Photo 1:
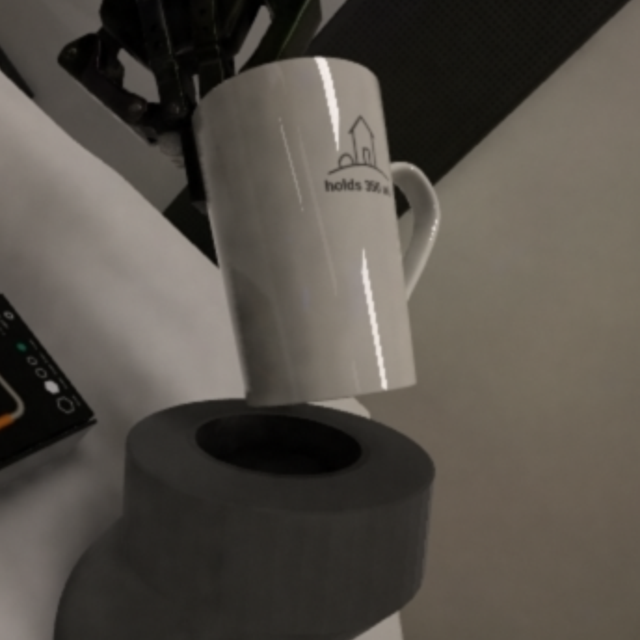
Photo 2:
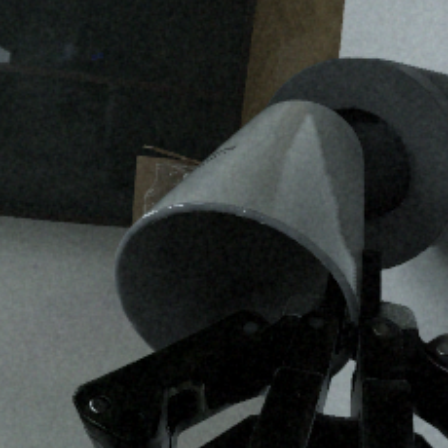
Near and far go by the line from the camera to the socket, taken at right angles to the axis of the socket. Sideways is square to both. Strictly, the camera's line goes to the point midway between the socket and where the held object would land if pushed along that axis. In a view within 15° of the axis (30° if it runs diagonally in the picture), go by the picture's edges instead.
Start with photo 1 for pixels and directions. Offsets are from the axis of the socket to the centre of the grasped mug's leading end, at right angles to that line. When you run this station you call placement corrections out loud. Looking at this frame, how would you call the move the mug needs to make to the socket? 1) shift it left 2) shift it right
1
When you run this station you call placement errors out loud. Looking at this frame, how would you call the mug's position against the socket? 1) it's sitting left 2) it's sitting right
2
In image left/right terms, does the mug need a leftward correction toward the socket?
Yes
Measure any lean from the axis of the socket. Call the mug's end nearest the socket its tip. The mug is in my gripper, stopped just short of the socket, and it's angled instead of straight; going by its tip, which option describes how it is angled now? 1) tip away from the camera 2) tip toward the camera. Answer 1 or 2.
2
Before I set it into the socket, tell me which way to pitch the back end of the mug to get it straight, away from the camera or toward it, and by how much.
Toward the camera by 12°
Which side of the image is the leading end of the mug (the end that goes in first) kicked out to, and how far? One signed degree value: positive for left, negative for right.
-13°
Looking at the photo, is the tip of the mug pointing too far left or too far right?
It's pointing too far right.
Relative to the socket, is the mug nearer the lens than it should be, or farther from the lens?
Nearer
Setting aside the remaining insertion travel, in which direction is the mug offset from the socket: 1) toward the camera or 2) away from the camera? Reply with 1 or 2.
1
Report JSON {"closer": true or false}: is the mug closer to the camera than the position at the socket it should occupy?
{"closer": true}
